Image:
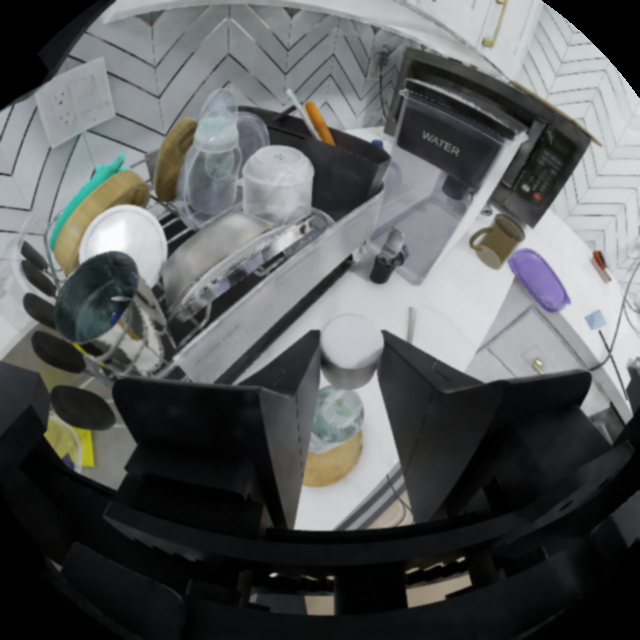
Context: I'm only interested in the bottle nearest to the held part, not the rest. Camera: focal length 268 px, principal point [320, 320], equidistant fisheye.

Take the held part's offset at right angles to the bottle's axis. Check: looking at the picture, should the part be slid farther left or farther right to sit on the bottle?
Farther right
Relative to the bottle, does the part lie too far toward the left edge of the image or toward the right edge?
It lies too far toward the left edge.
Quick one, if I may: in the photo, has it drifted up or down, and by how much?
Up, 9 mm
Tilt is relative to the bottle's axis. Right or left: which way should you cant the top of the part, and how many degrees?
Right, 9 degrees
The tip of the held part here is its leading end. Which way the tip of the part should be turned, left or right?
It should be turned to the left.
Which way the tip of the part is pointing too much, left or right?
It points too much to the right.
